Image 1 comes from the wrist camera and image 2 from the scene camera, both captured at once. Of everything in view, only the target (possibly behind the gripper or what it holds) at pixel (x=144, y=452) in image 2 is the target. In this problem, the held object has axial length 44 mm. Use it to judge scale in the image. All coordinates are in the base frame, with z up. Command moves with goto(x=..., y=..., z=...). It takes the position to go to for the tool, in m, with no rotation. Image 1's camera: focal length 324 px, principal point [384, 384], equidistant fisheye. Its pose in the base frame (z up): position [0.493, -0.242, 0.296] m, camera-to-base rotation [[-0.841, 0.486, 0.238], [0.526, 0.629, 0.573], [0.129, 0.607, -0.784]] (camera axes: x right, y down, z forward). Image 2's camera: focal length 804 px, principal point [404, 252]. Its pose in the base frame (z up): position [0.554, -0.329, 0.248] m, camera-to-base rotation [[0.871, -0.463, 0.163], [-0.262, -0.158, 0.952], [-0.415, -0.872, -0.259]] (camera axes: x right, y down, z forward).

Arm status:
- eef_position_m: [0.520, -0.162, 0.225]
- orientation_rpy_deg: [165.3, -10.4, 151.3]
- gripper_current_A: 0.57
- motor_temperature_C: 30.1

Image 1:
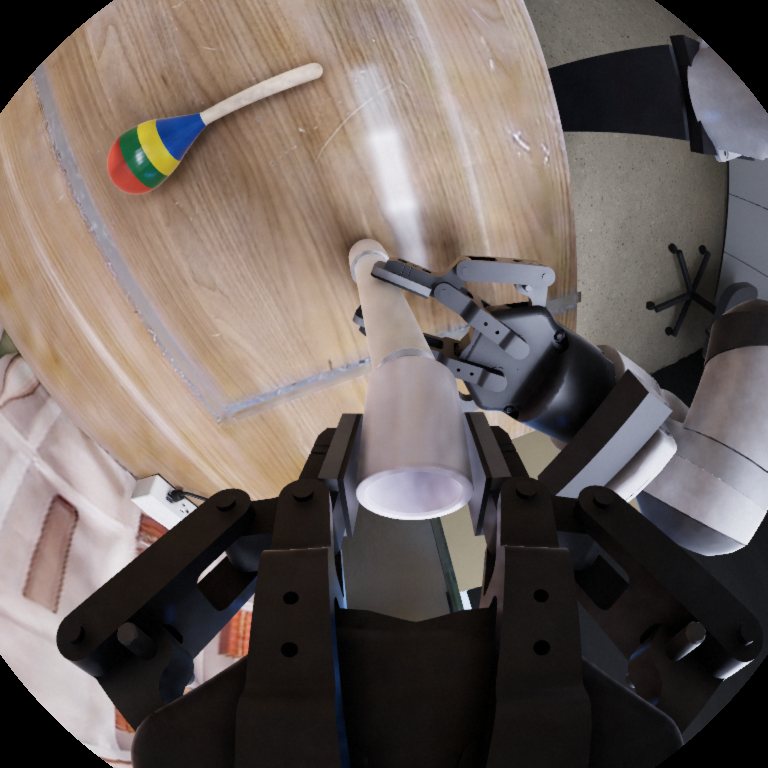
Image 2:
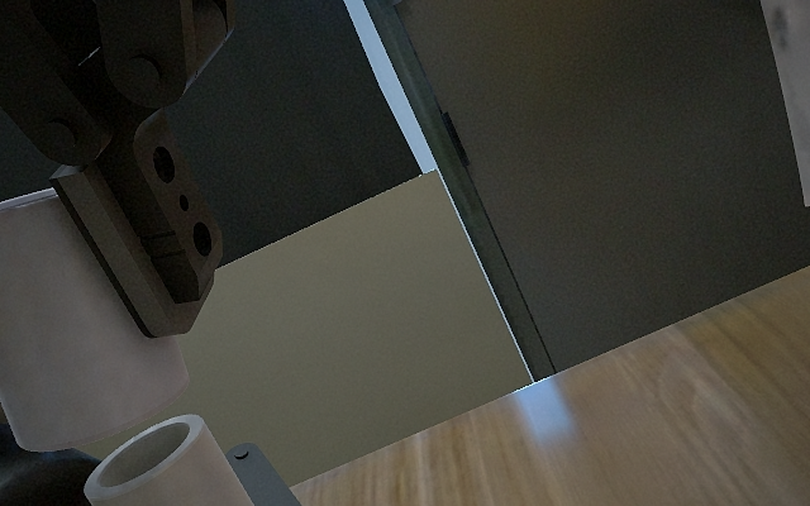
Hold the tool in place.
goto(x=0.520, y=-0.162, z=0.225)
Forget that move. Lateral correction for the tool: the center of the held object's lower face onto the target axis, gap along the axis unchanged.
goto(x=0.521, y=-0.159, z=0.225)
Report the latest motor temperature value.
30.1 C
